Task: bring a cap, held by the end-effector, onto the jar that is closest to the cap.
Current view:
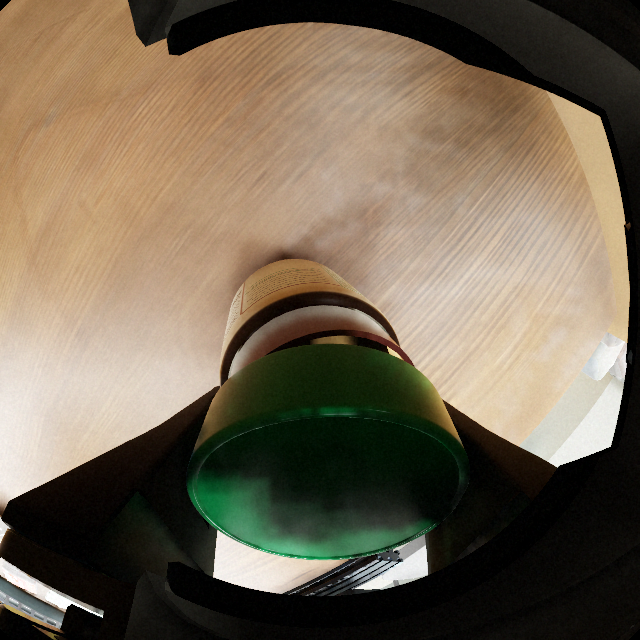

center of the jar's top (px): [330, 421]
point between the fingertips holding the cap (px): [324, 407]
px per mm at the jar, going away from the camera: 2.4
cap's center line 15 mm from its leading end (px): [328, 493]
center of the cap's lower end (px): [327, 449]
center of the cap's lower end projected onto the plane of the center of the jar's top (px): [320, 429]
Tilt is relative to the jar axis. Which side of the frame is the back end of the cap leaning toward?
Left
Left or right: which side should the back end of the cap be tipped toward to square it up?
Right
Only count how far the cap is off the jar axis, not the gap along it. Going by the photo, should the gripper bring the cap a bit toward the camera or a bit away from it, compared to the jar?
A bit toward the camera, 2.0 mm.
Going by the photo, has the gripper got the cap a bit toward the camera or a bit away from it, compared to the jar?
A bit away from the camera, 2.0 mm.
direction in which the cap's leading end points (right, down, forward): [-0.01, -0.41, 0.91]
